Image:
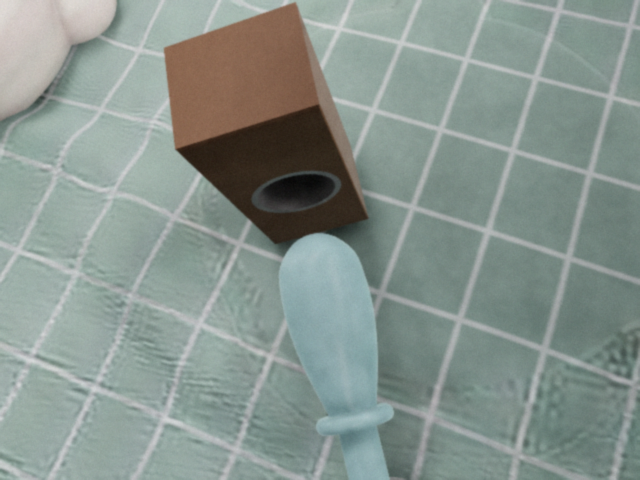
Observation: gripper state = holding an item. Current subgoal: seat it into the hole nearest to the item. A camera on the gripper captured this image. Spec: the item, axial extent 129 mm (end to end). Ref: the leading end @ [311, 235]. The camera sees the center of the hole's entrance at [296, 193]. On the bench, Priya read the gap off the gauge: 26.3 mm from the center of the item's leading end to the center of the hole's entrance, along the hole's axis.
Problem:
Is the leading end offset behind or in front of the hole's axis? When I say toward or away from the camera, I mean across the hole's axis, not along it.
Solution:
In front
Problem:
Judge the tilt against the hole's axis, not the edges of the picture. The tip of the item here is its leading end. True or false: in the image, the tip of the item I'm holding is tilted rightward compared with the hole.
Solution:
False
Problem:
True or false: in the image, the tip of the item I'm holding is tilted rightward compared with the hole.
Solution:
False
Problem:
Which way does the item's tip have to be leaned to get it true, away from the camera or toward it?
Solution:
Away
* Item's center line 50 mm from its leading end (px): [342, 370]
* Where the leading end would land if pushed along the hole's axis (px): [298, 173]
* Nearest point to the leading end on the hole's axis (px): [308, 251]
